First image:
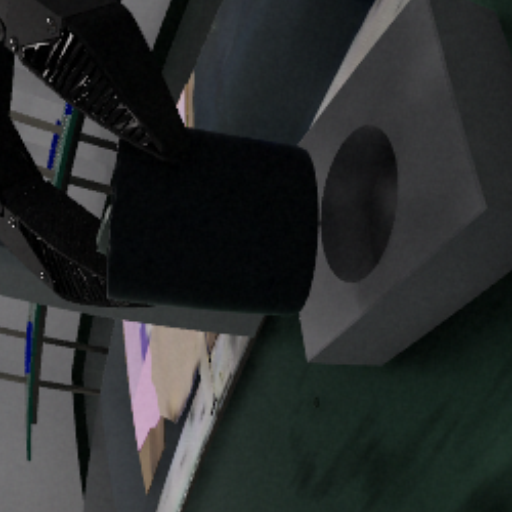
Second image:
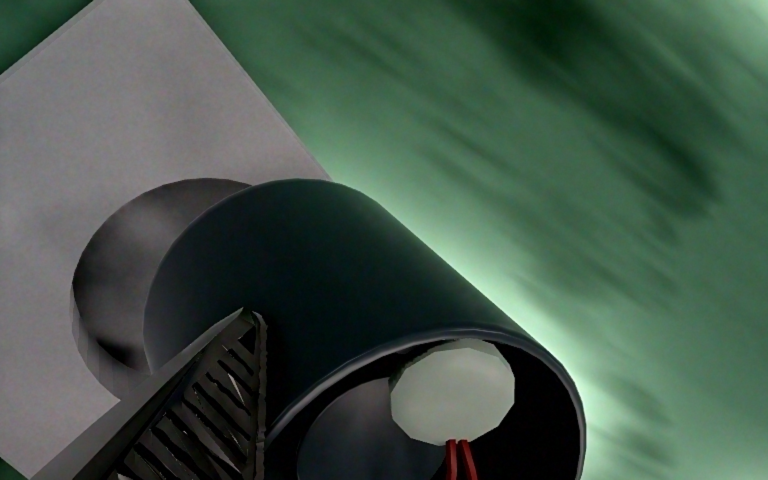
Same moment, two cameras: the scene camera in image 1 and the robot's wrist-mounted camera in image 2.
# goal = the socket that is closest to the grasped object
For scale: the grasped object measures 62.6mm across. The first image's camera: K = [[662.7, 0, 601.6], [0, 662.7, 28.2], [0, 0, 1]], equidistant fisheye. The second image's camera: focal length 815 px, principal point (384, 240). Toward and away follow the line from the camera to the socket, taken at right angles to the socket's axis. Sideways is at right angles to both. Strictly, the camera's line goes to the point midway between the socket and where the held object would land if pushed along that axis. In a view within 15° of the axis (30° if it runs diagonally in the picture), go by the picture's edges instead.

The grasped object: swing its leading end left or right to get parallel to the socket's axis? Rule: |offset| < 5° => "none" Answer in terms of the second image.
none

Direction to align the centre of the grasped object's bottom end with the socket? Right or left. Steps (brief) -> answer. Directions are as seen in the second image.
Leading end at (285, 307), socket at (206, 304)
Gap along the axis ≈ 26.0 mm
Pushed straight in, it lands at (263, 272)
Its miss has a component of 64.6 px right
Scale that way ≈ 4.06 px/mm
Offset = 64.6 / 4.06 = 15.9 mm
=> left

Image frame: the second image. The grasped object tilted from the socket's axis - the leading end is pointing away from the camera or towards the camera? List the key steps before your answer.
If it were straight, the grasped object would be seen about 23° from end-on
It's seen about 33° from end-on
Its tail end leans 33 - 23 = 10° away from the camera, so its leading end points towards the camera
=> towards
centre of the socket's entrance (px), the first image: (355, 203)
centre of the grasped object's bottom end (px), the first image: (296, 231)
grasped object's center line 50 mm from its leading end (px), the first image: (163, 214)
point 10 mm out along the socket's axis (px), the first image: (333, 198)
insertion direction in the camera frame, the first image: [0.65, 0.31, 0.69]
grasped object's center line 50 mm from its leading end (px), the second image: (371, 438)
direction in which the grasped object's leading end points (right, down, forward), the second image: [-0.40, -0.38, 0.84]
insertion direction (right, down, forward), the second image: [-0.32, -0.26, 0.91]
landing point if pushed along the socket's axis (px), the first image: (357, 241)

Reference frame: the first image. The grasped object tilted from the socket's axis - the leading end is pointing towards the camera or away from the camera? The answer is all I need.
towards
